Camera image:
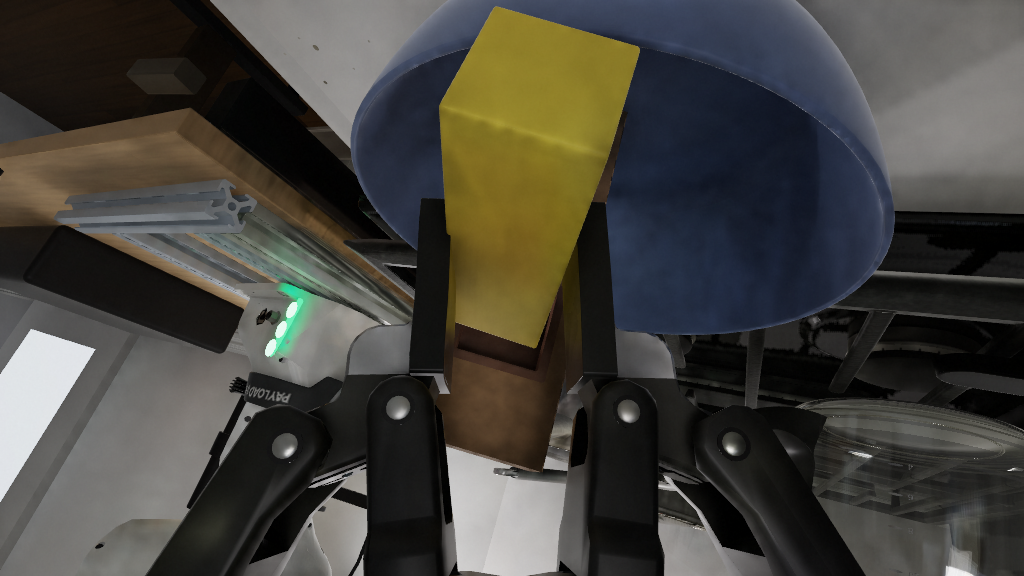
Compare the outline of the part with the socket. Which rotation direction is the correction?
Counterclockwise
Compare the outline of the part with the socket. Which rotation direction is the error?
Clockwise
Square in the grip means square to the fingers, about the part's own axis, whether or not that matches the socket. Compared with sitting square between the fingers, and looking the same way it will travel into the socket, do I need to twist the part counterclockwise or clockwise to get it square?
counterclockwise
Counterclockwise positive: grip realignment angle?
+18°
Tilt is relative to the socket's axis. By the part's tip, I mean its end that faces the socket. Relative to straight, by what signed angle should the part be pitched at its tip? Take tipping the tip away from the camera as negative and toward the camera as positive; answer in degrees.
-7°
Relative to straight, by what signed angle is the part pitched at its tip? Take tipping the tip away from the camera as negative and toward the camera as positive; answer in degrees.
+7°
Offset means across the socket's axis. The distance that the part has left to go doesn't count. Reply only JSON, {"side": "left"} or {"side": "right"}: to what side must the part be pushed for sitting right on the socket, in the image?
{"side": "right"}
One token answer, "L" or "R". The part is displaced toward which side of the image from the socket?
L
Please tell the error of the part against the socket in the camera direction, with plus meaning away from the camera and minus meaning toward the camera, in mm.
+2 mm
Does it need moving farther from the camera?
No.
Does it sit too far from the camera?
Yes.
